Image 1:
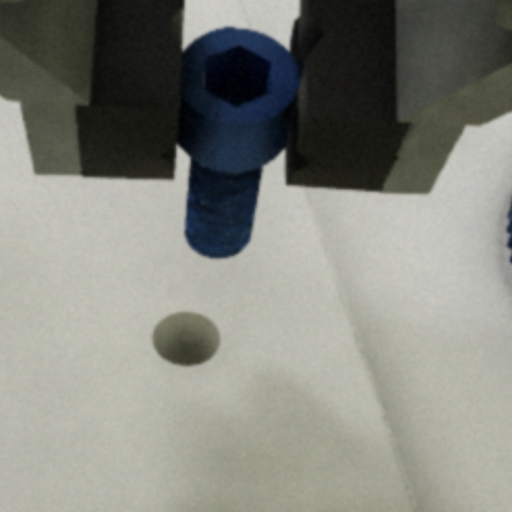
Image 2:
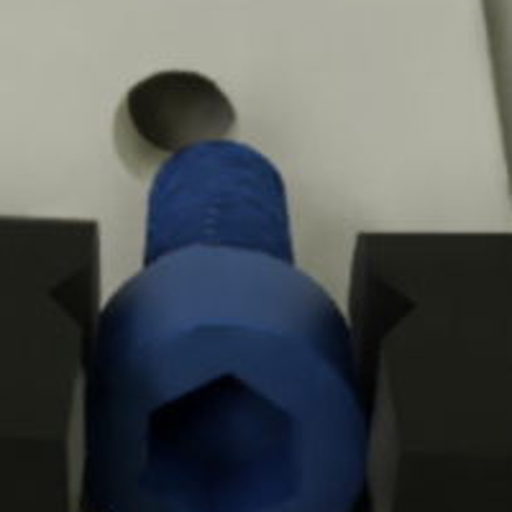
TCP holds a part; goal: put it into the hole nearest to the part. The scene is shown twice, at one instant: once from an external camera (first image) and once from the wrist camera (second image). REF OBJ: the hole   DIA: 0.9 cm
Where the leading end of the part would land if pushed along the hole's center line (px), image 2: [221, 131]

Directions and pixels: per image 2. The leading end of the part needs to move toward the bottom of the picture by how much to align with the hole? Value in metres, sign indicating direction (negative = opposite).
+0.0001
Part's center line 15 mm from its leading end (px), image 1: [227, 154]
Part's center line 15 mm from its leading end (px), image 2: [219, 315]

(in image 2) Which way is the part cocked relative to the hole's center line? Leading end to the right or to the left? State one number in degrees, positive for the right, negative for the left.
-1

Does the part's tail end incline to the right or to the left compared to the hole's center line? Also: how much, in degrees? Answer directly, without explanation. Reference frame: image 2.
1 deg right
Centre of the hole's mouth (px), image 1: [186, 337]
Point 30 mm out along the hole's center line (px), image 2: [153, 240]
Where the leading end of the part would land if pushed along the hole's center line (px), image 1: [210, 337]
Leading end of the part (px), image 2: [217, 199]
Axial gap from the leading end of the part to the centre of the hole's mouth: 0.0210 m

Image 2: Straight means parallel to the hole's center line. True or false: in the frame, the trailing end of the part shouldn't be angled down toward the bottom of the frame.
True
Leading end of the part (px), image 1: [217, 231]
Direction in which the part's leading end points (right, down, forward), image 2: [0.04, -0.36, 0.93]
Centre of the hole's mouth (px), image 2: [176, 132]
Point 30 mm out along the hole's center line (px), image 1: [192, 177]
